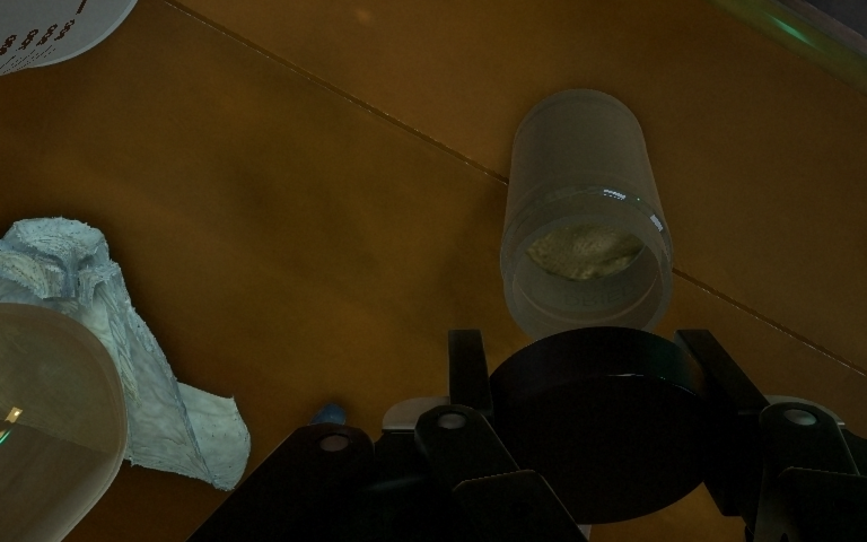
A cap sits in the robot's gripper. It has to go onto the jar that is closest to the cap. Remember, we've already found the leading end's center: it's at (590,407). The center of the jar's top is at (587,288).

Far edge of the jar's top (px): (591,356)
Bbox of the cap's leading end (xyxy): [477, 325, 706, 476]
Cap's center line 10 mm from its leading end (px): (598,449)
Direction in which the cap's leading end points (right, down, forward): [0.00, -0.63, 0.77]
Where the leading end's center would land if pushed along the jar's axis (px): (583,305)
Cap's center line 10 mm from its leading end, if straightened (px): (592,443)
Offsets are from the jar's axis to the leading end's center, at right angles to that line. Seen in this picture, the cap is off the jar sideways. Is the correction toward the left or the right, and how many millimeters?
Toward the right, 1.0 mm
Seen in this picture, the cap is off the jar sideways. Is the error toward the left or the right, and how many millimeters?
Toward the left, 1.0 mm
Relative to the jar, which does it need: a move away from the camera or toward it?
toward
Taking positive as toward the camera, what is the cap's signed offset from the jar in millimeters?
-4.6 mm
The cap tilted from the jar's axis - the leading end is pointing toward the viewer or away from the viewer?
Toward
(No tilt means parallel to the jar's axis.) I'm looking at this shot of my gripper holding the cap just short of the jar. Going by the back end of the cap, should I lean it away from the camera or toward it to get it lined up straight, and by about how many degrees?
Toward the camera, 10°
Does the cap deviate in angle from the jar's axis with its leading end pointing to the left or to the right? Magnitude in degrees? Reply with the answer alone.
Left, 6 deg
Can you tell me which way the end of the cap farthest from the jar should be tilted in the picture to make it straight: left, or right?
Left
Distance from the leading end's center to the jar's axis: 4.7 mm
